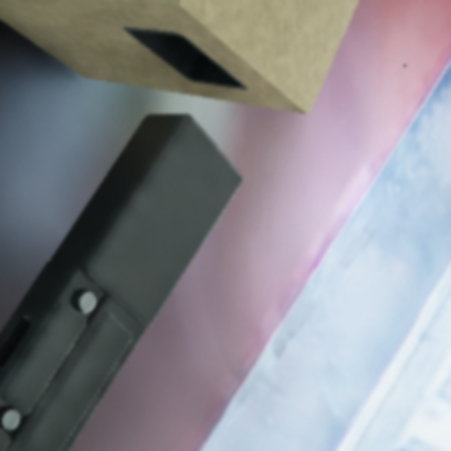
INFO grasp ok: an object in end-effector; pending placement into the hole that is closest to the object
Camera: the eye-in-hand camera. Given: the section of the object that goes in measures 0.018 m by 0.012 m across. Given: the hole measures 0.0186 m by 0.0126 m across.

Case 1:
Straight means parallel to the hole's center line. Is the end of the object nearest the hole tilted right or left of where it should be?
right
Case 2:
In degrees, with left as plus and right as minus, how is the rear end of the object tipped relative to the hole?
+10°
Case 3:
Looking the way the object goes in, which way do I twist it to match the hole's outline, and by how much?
Clockwise, 10°
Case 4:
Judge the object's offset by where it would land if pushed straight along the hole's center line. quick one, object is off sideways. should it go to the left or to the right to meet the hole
to the left
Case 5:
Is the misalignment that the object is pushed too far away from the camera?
Yes
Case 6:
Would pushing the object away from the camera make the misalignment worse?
Yes
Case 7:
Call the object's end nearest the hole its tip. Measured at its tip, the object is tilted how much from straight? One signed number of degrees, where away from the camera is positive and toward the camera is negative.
+12°
